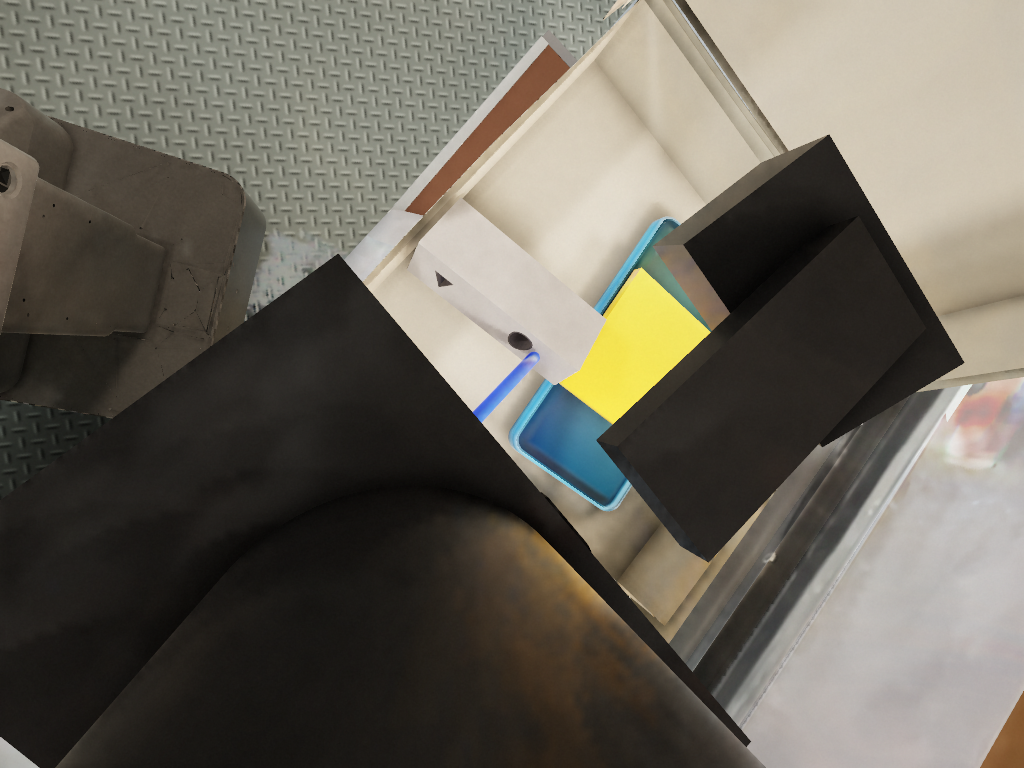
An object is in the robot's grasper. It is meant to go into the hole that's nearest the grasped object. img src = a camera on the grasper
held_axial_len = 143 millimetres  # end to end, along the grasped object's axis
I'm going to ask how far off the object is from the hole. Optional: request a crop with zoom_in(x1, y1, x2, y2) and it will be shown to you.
zoom_in(480, 320, 590, 430)
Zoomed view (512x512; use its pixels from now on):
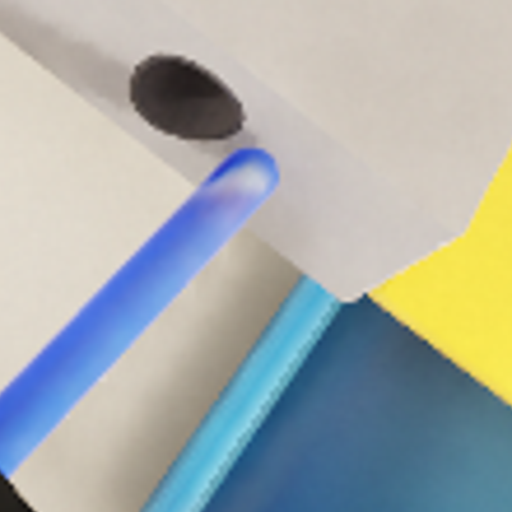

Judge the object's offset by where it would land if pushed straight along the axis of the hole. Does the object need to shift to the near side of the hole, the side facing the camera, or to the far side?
near

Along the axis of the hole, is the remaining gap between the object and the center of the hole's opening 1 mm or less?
Yes
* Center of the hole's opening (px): (183, 102)

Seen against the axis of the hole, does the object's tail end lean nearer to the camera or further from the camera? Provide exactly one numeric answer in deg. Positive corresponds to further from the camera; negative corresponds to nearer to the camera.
-9

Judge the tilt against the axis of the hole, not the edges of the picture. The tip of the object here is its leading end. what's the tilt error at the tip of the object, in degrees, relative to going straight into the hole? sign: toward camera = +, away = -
-9°
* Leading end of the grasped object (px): (259, 162)
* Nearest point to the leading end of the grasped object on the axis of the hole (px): (181, 105)
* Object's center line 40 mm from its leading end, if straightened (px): (70, 470)
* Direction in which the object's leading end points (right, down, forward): [0.54, -0.58, 0.61]
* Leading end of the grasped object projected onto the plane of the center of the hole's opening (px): (261, 159)

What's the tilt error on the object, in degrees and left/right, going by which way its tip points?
9° right

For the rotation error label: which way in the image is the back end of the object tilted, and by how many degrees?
Left, 9°
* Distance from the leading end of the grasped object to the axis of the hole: 10 mm
